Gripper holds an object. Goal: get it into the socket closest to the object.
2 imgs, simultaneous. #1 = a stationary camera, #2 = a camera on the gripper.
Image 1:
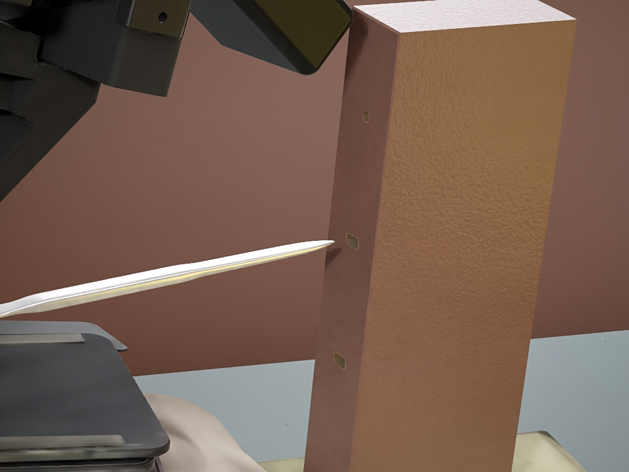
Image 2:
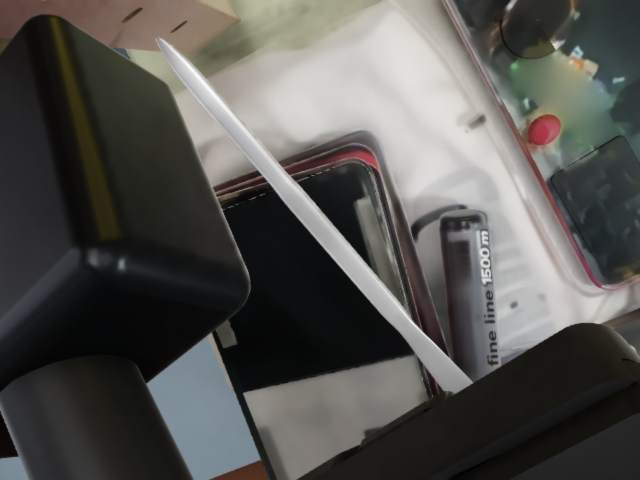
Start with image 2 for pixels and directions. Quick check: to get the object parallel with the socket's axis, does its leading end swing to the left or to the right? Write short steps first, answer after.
Leading end at x=156, y=36
50 mm back along its center line: x=286, y=187
If it were straight, that would be at x=267, y=201
The difference has a component of 23.6 px to the right
At about 3.66 px/mm, that's 23.6 / 3.66 = 6.4 mm
Its back end leans asin(6.4 / 50) = 7° that way, so its leading end points to the left
=> right
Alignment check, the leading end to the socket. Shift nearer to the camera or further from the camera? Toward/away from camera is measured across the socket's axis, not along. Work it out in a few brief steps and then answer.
Image 2: leading end at x=156, y=36, socket at x=131, y=15
Image 1: leading end at x=334, y=241, socket at x=352, y=241
Let g be the gap along the axis, d the offset away from image 2's camera, and s the offset to the right in image 2
s ≈ 2.1 mm
In image 2 it looks 6.9 mm out along the axis: 0.96 g + 0.27 d = 6.9
In image 1 it looks -0.6 mm across the axis (down is positive): 0.75 d + 0.66 s = -0.6
Solving: g = 7.9 mm, d = -2.6 mm
=> further
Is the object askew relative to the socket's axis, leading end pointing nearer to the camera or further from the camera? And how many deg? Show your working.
Leading end at x=156, y=36
50 mm back along its center line: x=286, y=187
If it were straight, that would be at x=267, y=201
The difference has a component of 0.7 px nearer to the camera
At about 0.46 px/mm, that's 0.7 / 0.46 = 1.5 mm
Its back end leans asin(1.5 / 50) = 2° that way, so its leading end points further from the camera
=> 2° further
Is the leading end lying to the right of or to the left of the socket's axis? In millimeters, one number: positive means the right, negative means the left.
2.1
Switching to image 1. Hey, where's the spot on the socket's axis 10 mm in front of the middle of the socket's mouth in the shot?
x=322, y=245
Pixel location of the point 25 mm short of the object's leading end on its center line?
x=263, y=256
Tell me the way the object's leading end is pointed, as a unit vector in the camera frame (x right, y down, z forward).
[0.79, -0.16, 0.59]
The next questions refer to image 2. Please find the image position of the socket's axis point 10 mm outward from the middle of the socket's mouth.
x=155, y=50
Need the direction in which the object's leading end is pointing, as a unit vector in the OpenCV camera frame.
[-0.64, -0.74, -0.21]
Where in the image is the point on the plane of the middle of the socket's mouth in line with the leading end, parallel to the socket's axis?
x=136, y=8
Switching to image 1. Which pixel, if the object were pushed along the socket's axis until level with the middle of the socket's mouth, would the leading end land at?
x=357, y=238
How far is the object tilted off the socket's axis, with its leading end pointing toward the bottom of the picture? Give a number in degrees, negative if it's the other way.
-4
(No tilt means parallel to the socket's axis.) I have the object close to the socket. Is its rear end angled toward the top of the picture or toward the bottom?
Bottom
